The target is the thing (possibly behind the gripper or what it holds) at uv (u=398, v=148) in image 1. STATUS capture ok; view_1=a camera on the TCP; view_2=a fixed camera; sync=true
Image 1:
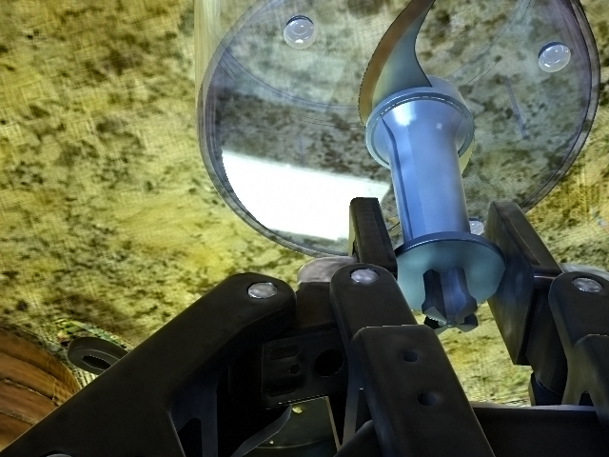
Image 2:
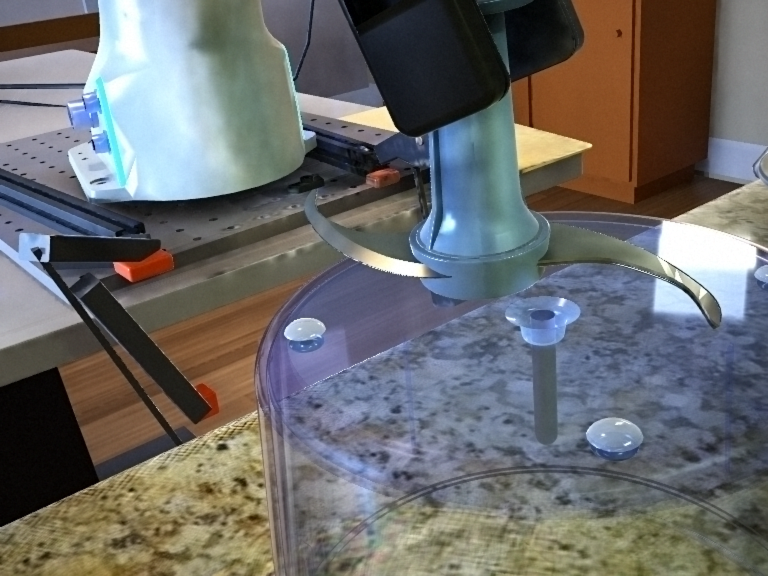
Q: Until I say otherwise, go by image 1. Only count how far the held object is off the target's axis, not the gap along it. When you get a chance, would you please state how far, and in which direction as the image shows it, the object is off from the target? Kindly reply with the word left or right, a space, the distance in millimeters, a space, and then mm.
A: right 7.0 mm
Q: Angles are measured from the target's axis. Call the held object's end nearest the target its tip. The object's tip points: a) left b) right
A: b
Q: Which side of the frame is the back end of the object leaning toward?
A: Left
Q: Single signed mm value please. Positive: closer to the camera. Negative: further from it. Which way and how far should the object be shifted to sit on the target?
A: -14.1
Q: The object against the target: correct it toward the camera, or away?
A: away
